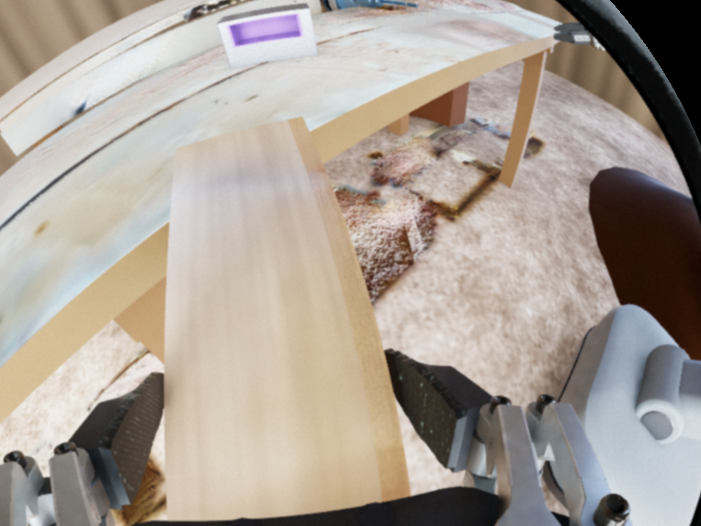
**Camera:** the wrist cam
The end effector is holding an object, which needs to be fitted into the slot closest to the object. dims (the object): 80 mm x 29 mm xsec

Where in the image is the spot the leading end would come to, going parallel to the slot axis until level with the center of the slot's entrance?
(264, 48)
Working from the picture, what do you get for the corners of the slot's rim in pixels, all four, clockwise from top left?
(229, 25), (296, 14), (300, 36), (235, 46)
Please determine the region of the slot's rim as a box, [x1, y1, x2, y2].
[229, 14, 300, 46]
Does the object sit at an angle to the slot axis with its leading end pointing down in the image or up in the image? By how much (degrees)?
Up, 2°
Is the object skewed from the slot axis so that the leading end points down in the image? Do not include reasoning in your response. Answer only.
No
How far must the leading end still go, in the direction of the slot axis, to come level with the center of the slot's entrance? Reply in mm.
Hard to tell from nearly end-on: roughly 244 to 292 mm. A side view would settle it.
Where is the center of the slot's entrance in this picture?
(265, 30)
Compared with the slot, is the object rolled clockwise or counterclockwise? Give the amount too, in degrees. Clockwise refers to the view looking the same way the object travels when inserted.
0°
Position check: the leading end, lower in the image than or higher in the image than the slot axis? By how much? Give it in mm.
Lower, 25.6 mm
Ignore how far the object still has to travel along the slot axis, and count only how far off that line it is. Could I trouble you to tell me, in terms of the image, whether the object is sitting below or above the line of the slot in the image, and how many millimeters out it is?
Below, 25.6 mm
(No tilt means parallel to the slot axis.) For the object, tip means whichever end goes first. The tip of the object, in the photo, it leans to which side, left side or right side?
left
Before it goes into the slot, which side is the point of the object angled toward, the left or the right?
It's angled toward the left.
